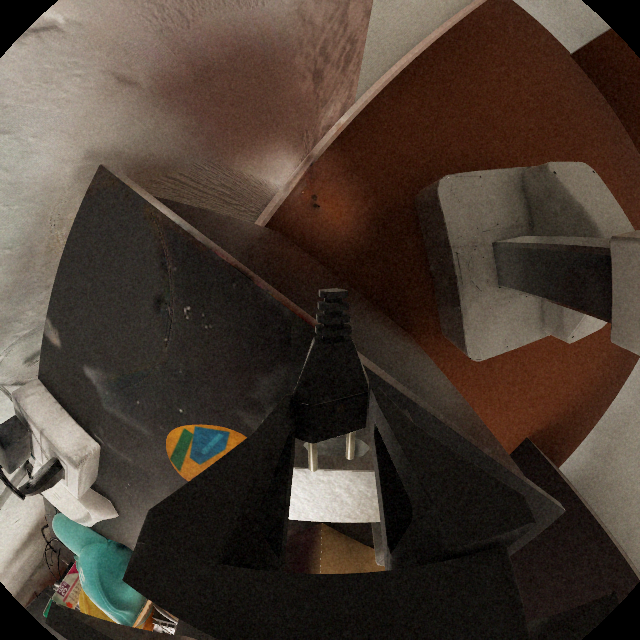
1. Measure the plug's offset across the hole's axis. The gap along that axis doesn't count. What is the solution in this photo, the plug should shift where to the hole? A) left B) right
B

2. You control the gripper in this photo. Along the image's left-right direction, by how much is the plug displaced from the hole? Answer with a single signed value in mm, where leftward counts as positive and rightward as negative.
+1.4 mm

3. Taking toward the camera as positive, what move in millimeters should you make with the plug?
-18.2 mm

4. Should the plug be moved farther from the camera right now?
Yes

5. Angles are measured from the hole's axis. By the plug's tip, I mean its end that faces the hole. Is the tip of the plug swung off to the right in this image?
Yes.
